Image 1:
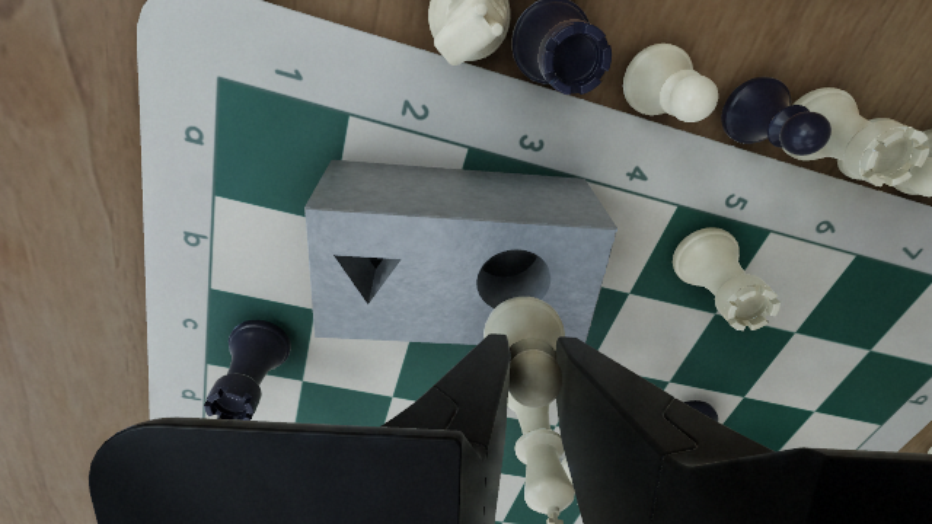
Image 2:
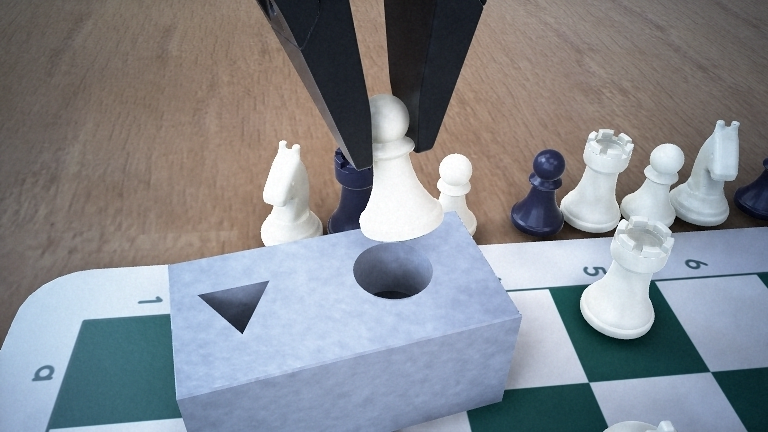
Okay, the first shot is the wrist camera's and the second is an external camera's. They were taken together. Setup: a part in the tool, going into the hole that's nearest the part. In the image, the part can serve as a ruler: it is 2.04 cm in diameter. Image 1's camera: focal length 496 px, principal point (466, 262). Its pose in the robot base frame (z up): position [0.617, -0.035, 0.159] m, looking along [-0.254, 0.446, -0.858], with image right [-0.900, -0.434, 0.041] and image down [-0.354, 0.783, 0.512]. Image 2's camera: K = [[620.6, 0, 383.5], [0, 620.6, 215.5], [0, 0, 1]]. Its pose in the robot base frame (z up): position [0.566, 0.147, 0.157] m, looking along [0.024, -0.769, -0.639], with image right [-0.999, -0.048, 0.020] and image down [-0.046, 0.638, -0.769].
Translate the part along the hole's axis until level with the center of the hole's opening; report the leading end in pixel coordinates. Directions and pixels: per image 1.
(514, 292)

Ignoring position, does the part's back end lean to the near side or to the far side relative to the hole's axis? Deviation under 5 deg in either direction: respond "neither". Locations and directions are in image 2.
far side

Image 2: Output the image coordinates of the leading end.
(402, 224)

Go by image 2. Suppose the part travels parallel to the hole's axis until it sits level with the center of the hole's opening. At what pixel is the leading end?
(399, 278)

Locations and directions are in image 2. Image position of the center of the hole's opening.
(393, 269)

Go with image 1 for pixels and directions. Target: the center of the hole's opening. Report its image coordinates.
(513, 282)

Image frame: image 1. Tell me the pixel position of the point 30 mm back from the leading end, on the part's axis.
(535, 385)

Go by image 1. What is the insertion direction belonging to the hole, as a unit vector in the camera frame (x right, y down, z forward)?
[-0.04, -0.51, 0.86]

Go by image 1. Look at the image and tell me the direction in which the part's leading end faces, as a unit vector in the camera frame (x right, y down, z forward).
[0.03, -0.21, 0.98]

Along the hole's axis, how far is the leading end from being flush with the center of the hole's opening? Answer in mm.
18.7 mm

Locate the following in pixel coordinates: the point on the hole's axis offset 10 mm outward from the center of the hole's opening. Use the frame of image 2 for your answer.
(394, 241)

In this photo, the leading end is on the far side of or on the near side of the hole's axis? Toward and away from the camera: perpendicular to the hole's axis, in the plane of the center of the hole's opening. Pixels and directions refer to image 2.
near side

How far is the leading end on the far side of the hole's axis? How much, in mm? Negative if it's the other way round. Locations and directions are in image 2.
-3.2

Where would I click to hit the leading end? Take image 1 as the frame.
(523, 333)

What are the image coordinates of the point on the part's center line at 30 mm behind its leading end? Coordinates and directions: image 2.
(381, 105)

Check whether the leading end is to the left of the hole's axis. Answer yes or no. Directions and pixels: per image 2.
no

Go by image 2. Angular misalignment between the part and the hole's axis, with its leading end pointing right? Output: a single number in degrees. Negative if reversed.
12

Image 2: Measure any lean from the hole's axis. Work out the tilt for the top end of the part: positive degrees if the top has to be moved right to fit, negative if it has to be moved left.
+12°
